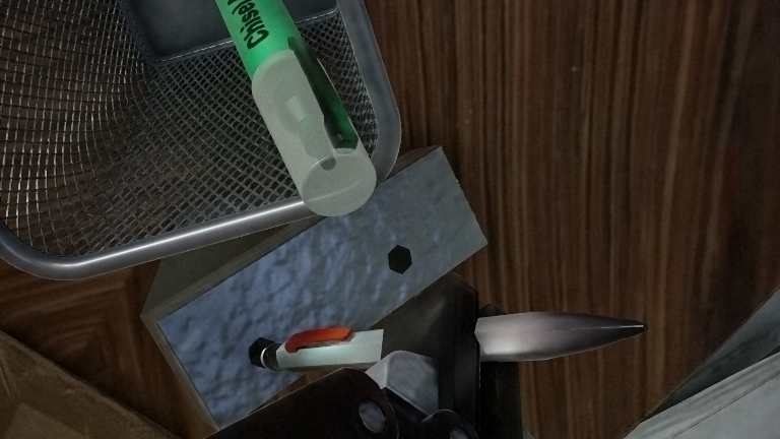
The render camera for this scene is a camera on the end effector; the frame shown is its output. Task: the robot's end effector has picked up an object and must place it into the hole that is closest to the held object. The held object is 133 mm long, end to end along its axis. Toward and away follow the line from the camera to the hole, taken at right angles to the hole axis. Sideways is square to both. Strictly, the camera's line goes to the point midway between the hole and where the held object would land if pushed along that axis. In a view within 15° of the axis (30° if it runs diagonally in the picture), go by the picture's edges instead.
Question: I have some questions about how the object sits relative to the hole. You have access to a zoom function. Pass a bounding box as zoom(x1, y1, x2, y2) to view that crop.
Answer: zoom(230, 310, 340, 420)
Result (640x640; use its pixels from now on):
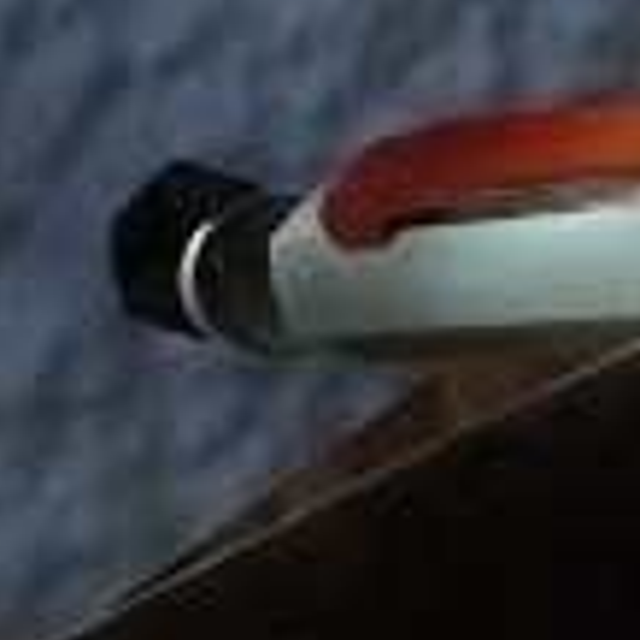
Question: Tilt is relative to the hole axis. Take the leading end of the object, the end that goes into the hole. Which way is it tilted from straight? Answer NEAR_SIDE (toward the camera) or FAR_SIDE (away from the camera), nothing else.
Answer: NEAR_SIDE
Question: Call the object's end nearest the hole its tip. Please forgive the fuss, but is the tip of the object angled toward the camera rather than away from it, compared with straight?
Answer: Yes
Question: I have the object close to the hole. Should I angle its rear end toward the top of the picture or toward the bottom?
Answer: Bottom
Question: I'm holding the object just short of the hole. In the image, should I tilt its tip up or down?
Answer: Up
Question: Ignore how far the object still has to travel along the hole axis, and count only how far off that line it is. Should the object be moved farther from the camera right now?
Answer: Yes
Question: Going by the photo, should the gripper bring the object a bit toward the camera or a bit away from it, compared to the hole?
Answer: A bit away from the camera, 1.5 mm.
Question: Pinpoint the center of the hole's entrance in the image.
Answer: [192, 250]
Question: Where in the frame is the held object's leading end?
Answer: [235, 279]
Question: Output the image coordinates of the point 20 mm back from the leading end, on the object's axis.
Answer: [427, 263]
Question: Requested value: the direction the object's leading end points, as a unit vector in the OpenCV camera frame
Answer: [-0.56, 0.17, 0.81]
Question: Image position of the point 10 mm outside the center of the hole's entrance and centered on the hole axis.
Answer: [260, 273]
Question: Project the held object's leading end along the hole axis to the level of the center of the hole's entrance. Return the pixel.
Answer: [161, 253]
